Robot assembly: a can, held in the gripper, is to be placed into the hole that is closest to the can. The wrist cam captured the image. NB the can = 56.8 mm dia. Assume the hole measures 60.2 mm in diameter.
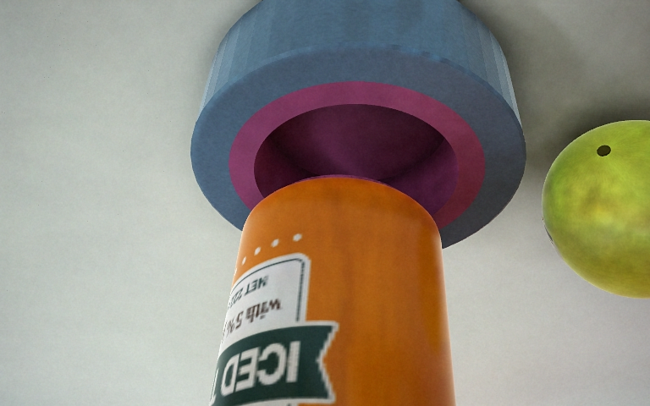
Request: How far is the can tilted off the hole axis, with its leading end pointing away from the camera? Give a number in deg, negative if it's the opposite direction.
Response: 2
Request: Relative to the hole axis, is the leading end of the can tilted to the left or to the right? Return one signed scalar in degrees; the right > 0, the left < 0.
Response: 1
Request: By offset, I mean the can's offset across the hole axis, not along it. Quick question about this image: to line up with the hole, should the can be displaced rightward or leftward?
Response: It should be displaced rightward.
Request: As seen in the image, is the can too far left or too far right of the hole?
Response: Too far left
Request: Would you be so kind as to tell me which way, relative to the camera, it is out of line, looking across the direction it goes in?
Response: Away from the camera
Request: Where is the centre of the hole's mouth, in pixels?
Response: [355, 179]
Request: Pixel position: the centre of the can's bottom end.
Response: [341, 228]
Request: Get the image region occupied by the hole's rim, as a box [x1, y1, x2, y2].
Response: [253, 104, 458, 236]
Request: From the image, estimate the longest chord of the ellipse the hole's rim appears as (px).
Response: 205 px
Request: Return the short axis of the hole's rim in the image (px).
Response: 132 px
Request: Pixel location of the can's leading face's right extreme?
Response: [425, 232]
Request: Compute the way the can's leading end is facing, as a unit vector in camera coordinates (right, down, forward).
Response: [0.06, -0.77, 0.64]
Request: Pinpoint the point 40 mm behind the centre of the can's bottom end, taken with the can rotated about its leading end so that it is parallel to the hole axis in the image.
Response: [336, 359]
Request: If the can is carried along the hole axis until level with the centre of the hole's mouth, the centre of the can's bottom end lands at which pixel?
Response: [342, 195]
